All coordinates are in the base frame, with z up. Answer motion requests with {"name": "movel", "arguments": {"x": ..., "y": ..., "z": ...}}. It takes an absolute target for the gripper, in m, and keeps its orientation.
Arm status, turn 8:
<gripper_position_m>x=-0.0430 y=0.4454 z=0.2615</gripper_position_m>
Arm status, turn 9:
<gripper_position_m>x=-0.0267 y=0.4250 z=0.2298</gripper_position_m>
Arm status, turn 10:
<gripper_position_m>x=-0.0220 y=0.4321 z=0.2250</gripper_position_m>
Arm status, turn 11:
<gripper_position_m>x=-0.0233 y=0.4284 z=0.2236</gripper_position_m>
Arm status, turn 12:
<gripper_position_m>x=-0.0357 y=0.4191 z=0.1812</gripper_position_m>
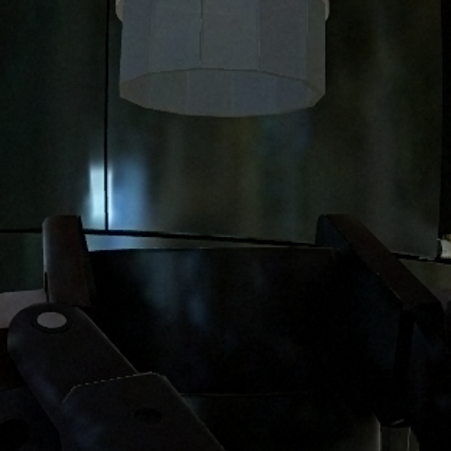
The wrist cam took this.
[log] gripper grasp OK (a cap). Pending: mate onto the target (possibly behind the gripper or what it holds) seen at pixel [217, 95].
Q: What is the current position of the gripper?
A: x=-0.0357 y=0.4191 z=0.1812
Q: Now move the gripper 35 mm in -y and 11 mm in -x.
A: {"name": "movel", "arguments": {"x": -0.0467, "y": 0.3841, "z": 0.1812}}
